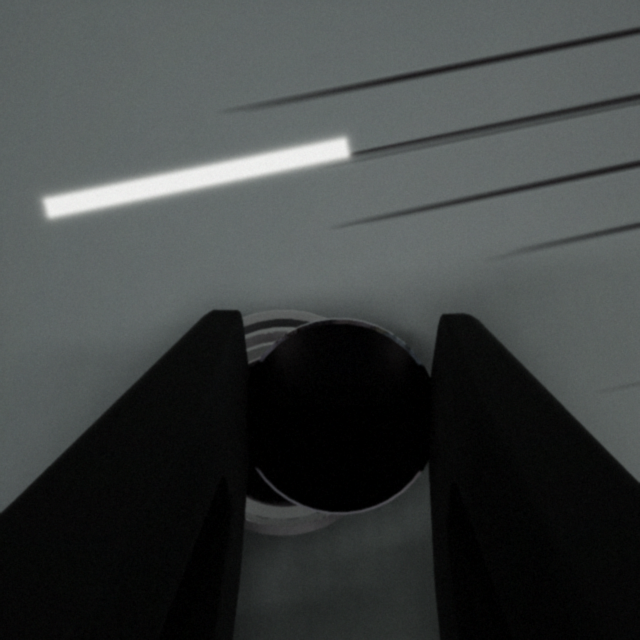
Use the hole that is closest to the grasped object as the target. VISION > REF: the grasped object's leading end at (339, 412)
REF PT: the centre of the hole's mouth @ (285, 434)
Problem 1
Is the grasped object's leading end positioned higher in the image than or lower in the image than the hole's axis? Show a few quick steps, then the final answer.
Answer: Leading end at (339, 412), hole at (285, 434)
Gap along the axis ≈ 11.5 mm
Pushed straight in, it lands at (329, 391)
Its miss has a component of 43.2 px toward the top of the picture
Scale that way ≈ 8.06 px/mm
Offset = 43.2 / 8.06 = 5.4 mm
Answer: Higher
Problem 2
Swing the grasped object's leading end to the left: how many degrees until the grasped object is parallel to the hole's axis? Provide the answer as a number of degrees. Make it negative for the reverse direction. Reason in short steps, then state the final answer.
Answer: Leading end at (339, 412)
10 mm back along its center line: (338, 436)
If it were straight, that would be at (350, 436)
The difference has a component of 11.8 px to the left
At about 11.07 px/mm, that's 11.8 / 11.07 = 1.1 mm
Its rear end leans asin(1.1 / 10) = 6° that way, so its leading end points to the right
Answer: 6
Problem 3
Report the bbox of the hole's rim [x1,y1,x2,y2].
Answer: [192, 345, 375, 523]
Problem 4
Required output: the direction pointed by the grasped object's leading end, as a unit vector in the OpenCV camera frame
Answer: [0.03, -0.08, 1.00]
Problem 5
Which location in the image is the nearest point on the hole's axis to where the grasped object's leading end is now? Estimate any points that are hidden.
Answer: (287, 463)
